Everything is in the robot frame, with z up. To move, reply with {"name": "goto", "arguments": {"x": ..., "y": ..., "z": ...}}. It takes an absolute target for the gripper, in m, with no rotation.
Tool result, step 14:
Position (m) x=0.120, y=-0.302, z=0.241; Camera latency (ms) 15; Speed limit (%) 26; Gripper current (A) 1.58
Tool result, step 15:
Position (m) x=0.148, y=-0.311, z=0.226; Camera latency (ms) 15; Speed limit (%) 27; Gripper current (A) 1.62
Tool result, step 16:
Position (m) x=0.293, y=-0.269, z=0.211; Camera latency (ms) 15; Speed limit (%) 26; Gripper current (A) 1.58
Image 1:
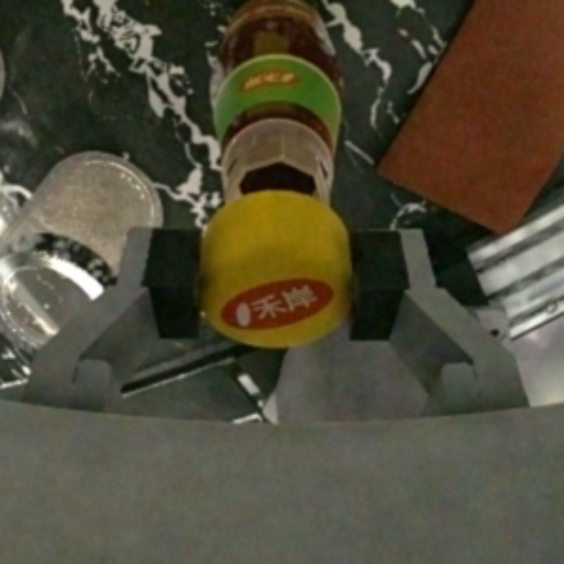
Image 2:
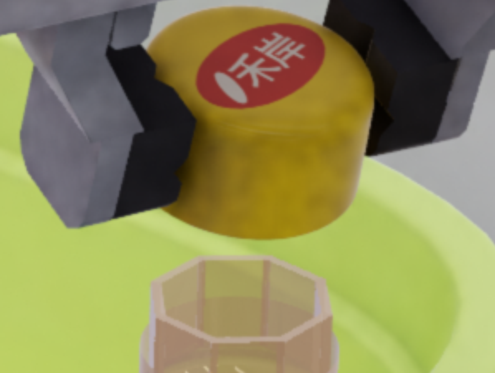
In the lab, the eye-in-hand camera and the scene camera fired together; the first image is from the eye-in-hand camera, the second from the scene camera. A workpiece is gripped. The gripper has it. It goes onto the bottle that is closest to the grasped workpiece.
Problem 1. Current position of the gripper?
x=0.293, y=-0.269, z=0.211
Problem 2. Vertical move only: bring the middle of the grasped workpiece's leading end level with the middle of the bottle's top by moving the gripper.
{"name": "goto", "arguments": {"x": 0.293, "y": -0.269, "z": 0.191}}
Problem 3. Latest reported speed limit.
26%
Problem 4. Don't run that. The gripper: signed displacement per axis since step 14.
x=0.173, y=0.033, z=-0.030
